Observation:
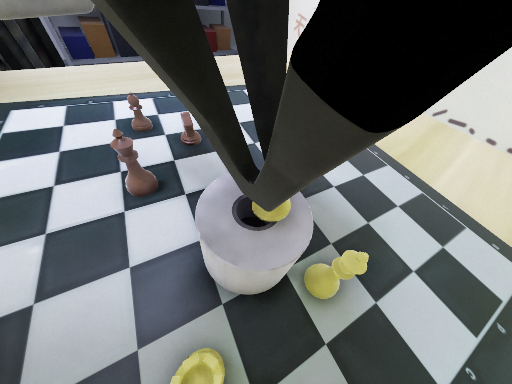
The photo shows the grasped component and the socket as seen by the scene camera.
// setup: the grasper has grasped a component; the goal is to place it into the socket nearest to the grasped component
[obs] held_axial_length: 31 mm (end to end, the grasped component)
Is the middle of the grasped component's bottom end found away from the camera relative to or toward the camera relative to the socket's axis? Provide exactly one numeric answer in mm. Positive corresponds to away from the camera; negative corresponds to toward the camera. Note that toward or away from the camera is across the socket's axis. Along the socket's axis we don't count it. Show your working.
Leading end at (270, 206), socket at (256, 210)
Gap along the axis ≈ 1.5 mm
Pushed straight in, it lands at (270, 208)
Its miss has a component of 5.6 px away from the camera
Scale that way ≈ 1.83 px/mm
Offset = 5.6 / 1.83 = 3.1 mm
Answer: 3.1
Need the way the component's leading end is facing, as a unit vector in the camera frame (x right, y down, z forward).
[-0.03, 0.59, 0.81]
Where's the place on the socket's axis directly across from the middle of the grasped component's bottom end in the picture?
(256, 208)
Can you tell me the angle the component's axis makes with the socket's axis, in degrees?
7
